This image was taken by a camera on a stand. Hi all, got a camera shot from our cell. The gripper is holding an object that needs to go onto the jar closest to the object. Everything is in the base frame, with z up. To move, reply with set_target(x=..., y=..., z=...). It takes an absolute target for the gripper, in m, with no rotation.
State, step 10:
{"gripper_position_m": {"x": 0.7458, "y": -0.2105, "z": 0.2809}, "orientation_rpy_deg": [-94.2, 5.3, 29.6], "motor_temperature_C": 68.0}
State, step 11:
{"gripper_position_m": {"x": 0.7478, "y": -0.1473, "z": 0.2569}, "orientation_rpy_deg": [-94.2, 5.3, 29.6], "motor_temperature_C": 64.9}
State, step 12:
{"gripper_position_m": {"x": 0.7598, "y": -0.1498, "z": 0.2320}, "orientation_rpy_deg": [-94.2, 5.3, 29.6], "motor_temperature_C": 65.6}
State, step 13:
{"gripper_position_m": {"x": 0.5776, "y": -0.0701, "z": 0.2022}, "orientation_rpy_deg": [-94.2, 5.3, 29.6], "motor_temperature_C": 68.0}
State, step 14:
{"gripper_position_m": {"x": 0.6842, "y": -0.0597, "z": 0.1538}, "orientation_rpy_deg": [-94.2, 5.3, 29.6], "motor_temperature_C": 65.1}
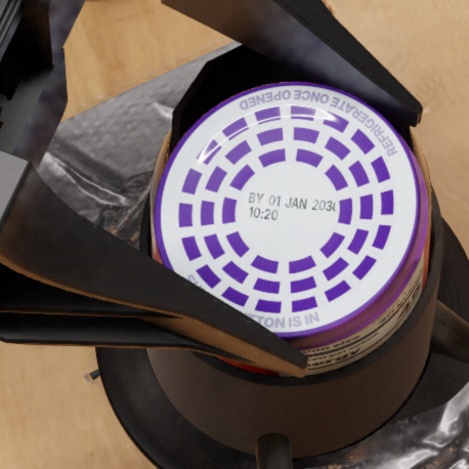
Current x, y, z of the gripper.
{"x": 0.6842, "y": -0.0597, "z": 0.1538}
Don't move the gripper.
set_target(x=0.6842, y=-0.0597, z=0.1538)
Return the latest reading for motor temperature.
65.1 C
